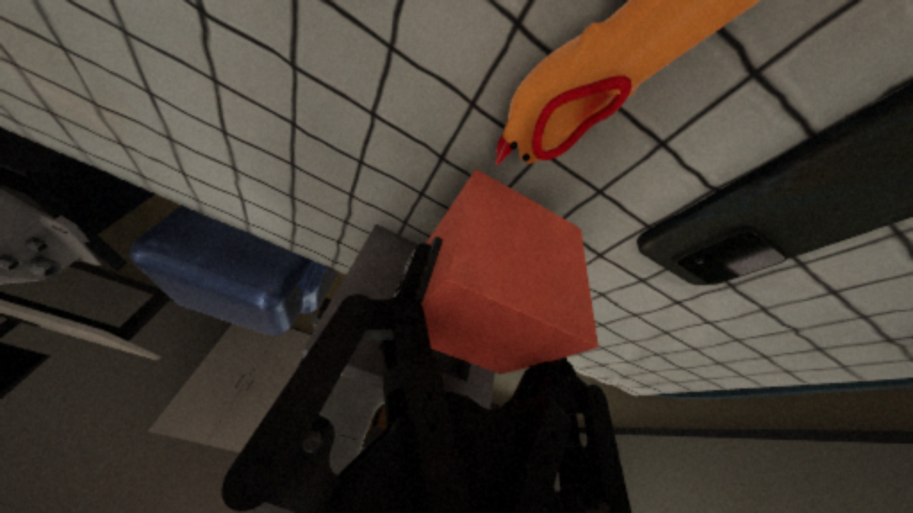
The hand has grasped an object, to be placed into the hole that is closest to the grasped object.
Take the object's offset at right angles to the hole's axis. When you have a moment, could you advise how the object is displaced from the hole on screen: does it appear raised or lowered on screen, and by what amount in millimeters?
Lowered, 5 mm

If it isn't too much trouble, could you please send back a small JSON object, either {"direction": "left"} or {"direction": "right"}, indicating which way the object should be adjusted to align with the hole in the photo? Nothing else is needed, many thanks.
{"direction": "right"}
